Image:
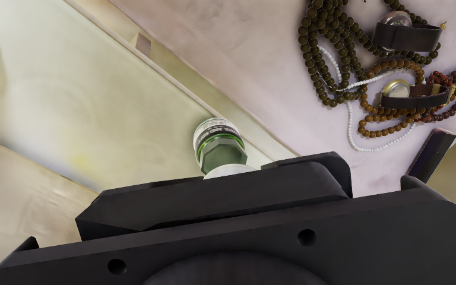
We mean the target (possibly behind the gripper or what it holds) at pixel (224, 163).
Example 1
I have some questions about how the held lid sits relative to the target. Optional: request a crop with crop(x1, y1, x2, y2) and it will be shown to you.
crop(180, 90, 310, 220)
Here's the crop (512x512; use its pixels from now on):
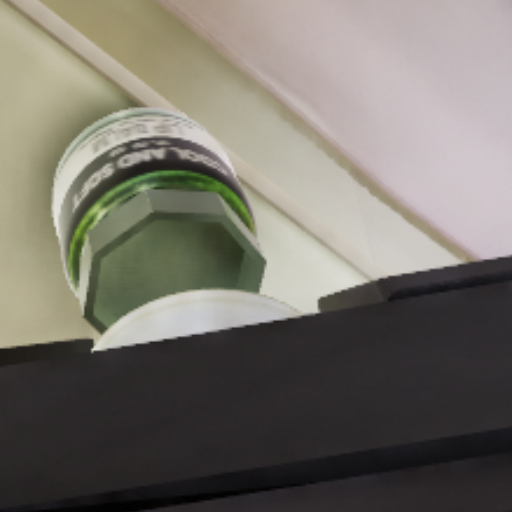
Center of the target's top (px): (175, 288)
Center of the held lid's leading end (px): (209, 381)
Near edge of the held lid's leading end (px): (176, 291)
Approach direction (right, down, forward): [-0.20, -0.51, 0.84]
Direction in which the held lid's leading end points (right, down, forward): [-0.06, -0.62, 0.78]
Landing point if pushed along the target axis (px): (176, 286)
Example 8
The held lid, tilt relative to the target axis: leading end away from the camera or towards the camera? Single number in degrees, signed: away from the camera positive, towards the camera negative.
-5
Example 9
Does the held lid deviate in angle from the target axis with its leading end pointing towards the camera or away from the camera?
Towards
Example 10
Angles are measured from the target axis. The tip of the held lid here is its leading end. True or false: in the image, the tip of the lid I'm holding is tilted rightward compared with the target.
True
